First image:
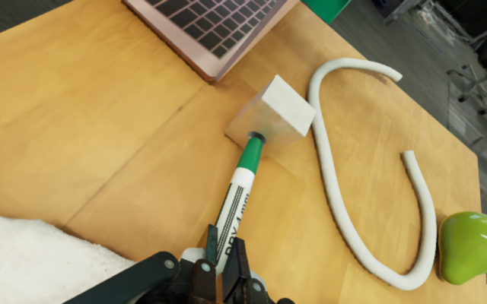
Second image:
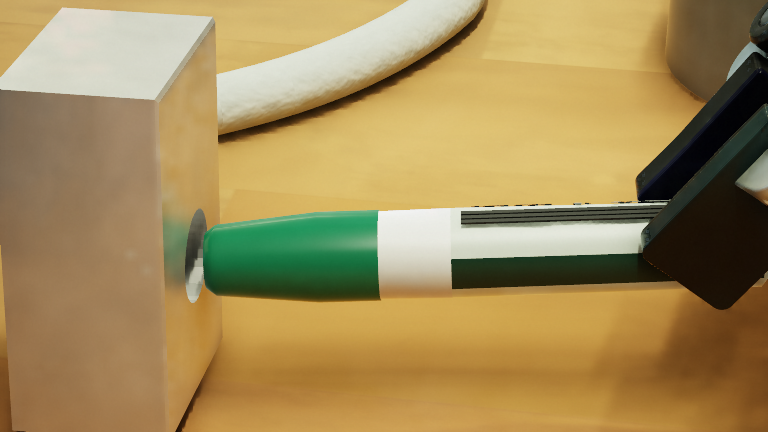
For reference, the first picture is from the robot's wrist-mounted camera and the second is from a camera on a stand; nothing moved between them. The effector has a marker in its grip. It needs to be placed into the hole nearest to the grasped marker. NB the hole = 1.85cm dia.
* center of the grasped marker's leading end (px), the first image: [256, 141]
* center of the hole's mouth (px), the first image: [256, 138]
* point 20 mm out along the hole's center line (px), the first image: [247, 155]
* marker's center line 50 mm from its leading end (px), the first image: [237, 189]
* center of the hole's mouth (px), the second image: [196, 255]
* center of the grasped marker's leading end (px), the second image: [206, 260]
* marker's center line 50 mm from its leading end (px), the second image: [461, 254]
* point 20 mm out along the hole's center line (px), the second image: [296, 263]
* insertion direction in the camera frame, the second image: [-0.99, -0.07, 0.15]
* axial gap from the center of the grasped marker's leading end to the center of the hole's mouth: 1.7 mm
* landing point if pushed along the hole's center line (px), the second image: [197, 259]
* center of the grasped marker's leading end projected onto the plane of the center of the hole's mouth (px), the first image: [257, 139]
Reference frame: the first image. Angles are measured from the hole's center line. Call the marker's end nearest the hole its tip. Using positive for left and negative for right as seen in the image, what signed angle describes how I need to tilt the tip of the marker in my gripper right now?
-8°
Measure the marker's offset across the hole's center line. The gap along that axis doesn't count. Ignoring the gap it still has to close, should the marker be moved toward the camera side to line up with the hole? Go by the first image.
Yes
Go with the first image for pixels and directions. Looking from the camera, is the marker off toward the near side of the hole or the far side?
Far side
